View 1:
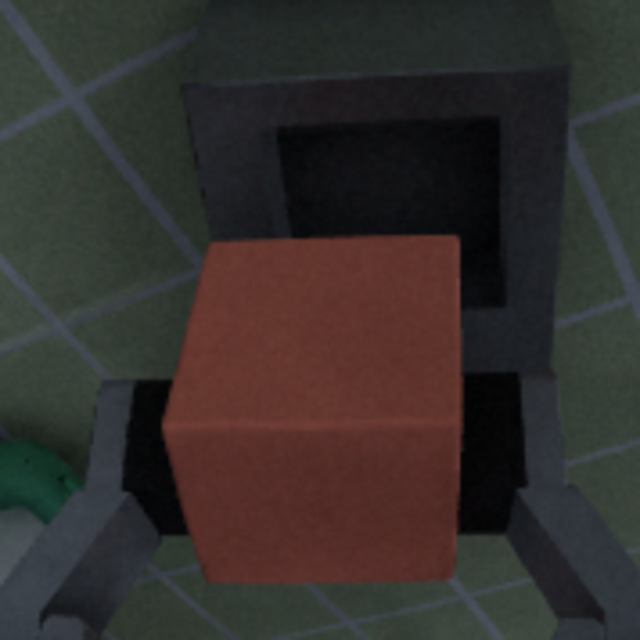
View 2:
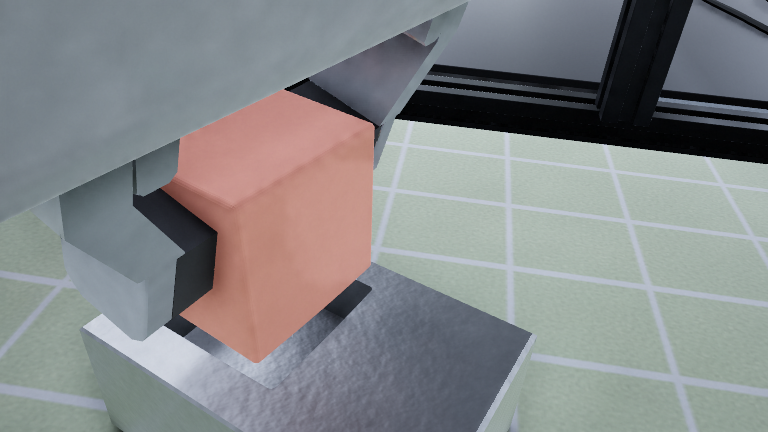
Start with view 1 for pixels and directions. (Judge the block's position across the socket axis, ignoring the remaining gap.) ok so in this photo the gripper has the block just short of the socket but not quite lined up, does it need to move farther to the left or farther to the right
farther to the right
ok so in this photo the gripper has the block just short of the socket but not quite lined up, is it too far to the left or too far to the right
too far to the left
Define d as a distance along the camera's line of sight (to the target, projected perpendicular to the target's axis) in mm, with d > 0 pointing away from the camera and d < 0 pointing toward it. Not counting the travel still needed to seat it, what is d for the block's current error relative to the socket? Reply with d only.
6.3
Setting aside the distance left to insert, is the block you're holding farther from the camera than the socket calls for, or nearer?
Farther
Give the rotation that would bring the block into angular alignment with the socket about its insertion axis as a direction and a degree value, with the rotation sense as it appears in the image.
anticlockwise 2 deg
